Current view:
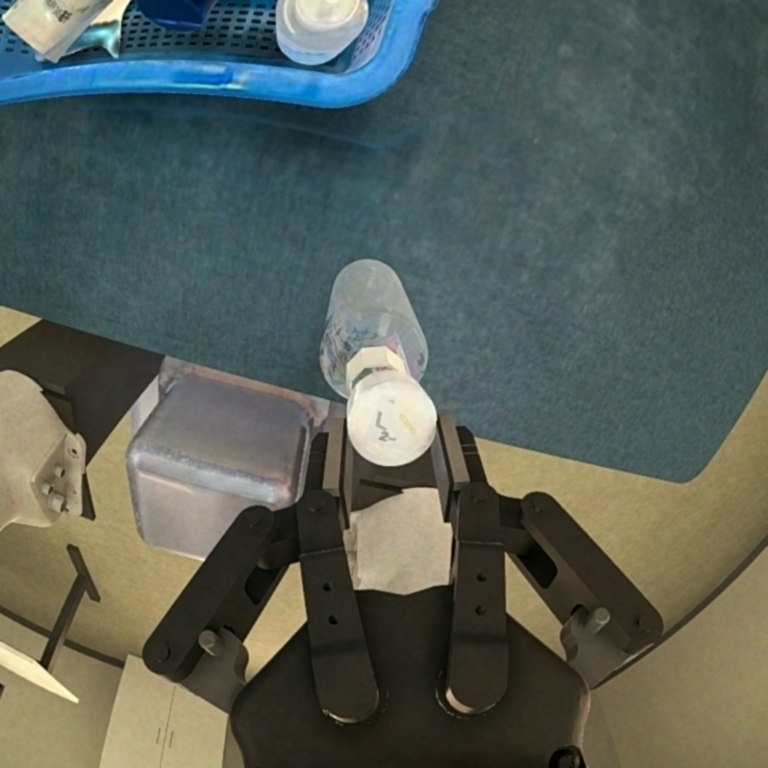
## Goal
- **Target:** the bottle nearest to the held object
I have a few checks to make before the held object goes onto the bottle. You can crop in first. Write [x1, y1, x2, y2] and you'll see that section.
[300, 320, 460, 480]
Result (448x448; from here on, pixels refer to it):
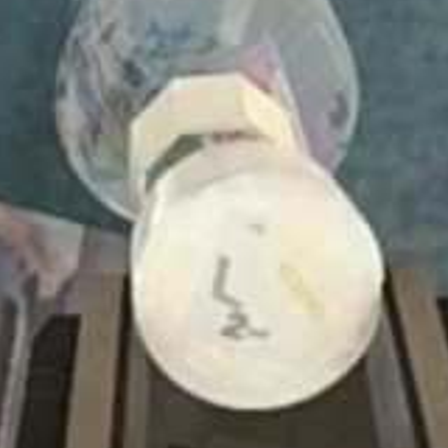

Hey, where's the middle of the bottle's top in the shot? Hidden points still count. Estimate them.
(218, 199)

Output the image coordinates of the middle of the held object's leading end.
(243, 248)

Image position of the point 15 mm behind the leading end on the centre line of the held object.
(255, 281)

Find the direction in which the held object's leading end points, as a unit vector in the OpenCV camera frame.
[-0.10, -0.24, 0.97]

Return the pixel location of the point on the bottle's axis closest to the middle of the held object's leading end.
(221, 228)

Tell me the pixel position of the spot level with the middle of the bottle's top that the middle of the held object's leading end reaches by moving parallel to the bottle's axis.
(239, 219)

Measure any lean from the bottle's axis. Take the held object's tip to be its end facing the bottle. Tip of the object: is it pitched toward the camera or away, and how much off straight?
Away, 15°

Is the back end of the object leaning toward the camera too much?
Yes

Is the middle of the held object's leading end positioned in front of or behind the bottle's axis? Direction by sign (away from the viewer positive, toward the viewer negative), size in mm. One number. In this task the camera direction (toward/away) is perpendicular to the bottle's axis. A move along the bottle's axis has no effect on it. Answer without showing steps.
3.8

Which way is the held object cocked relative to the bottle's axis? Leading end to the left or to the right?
left

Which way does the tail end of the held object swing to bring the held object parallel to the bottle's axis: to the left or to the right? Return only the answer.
left
